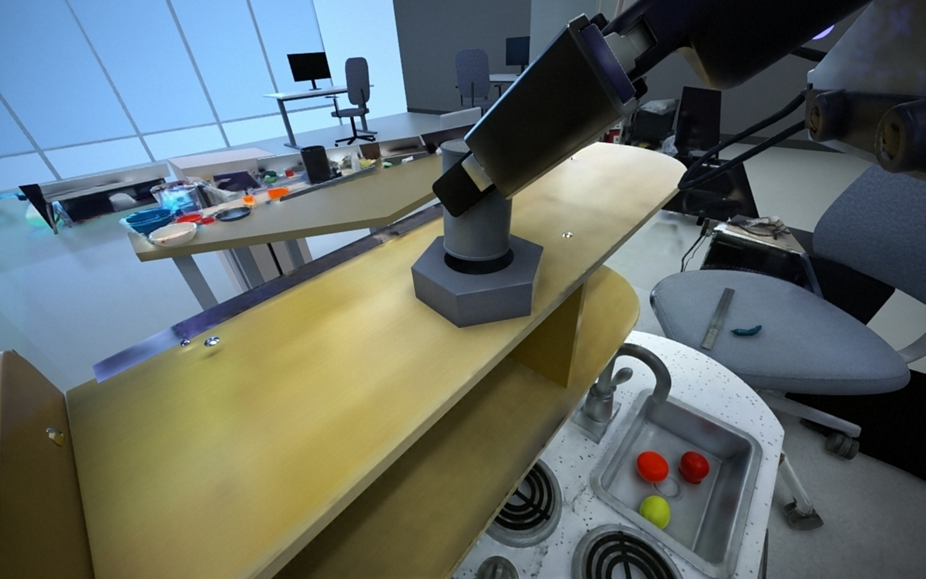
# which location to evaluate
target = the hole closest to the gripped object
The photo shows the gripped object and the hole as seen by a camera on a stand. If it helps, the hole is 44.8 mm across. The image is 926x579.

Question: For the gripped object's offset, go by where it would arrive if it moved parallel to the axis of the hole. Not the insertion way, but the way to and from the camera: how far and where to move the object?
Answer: 8 mm closer to the camera

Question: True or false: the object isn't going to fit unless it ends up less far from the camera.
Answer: True

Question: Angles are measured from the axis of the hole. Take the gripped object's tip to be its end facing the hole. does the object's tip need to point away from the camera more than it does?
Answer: yes

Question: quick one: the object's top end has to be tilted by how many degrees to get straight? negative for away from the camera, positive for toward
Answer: +2°

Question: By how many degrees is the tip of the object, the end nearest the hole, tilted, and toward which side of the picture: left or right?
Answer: 4° to the left

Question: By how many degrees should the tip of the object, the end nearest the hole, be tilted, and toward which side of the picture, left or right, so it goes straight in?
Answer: 4° to the right

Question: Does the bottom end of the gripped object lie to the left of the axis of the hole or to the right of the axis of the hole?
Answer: Left

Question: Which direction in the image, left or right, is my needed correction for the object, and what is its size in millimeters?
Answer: Right, 1 mm
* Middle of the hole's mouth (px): (478, 256)
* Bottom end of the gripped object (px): (476, 245)
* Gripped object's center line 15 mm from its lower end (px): (477, 223)
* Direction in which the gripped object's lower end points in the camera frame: [0.00, 0.84, 0.54]
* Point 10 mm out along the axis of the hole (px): (478, 241)
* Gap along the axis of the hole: 0.004 m
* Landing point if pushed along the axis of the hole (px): (476, 250)
